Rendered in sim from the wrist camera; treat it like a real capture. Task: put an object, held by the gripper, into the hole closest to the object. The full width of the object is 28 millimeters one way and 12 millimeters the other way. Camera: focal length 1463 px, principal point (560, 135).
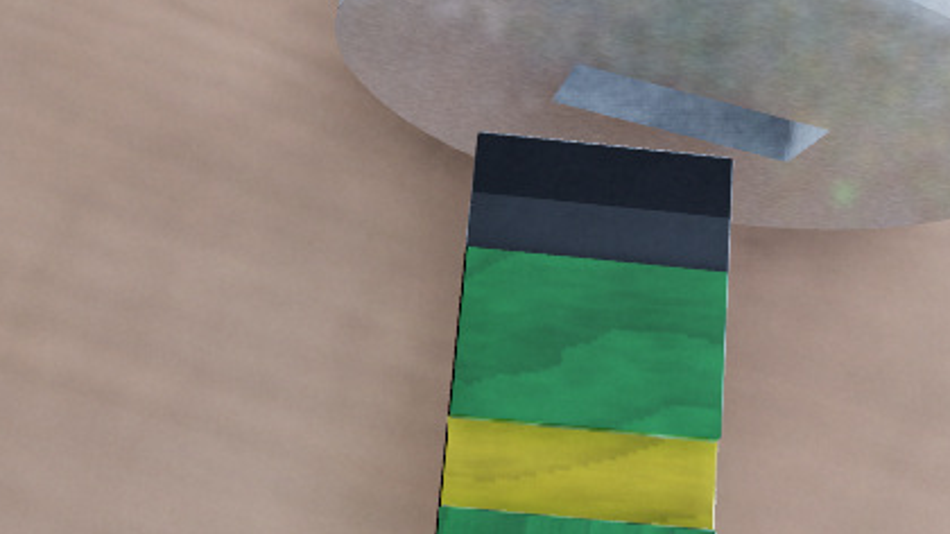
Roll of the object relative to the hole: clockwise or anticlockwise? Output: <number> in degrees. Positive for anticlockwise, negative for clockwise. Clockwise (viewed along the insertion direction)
8
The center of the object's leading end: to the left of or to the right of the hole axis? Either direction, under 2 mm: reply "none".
left
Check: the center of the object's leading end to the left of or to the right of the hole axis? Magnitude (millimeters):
left, 8.7 mm
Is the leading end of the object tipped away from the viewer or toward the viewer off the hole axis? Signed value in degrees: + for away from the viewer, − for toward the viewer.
0
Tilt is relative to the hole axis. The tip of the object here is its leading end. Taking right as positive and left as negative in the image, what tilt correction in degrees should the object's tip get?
6°
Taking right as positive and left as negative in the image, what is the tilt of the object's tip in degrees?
-6°
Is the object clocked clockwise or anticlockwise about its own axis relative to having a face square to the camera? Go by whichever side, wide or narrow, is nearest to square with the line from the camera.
clockwise
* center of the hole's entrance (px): (687, 115)
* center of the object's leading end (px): (600, 160)
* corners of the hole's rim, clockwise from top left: (577, 63), (830, 130), (787, 162), (551, 100)
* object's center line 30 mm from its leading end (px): (580, 430)
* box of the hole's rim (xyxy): [551, 63, 830, 162]
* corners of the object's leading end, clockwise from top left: (477, 129), (734, 156), (714, 188), (474, 164)
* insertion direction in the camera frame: [0.19, -0.93, 0.32]
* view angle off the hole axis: 70°
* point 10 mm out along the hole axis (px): (672, 198)
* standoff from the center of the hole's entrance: 7.1 mm
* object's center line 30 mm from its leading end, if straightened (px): (549, 426)
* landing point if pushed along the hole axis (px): (611, 102)
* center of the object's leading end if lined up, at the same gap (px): (677, 174)
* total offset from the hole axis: 8.7 mm
